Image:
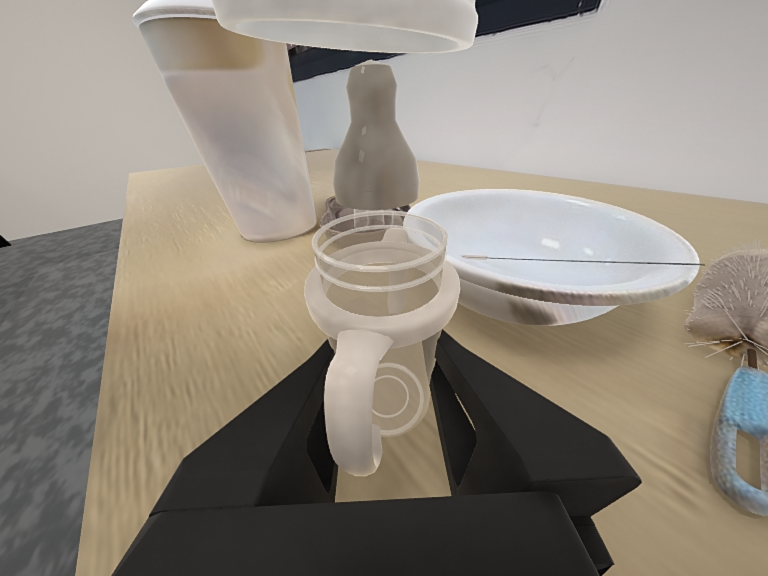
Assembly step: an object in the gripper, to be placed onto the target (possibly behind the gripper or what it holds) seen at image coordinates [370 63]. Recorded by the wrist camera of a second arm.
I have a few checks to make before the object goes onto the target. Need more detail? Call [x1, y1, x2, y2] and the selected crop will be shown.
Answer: [120, 0, 580, 460]
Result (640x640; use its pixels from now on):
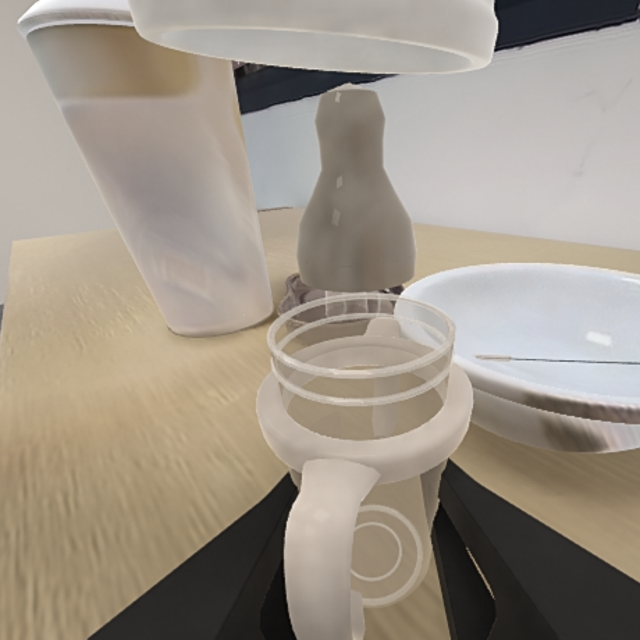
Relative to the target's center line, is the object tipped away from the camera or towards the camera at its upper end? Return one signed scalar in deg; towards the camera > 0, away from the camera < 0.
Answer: 6
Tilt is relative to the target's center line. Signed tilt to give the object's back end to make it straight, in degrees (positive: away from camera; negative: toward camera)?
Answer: +6°
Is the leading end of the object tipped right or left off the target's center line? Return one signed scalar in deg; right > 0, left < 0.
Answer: -4
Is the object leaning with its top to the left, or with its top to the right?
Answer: Top to the right
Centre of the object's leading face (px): (324, 58)
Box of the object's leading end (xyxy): [138, 27, 490, 74]
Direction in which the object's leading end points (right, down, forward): [-0.05, 0.73, 0.68]
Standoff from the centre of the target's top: 4 mm
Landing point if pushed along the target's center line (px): (326, 90)
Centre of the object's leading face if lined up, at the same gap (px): (347, 56)
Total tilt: 7°
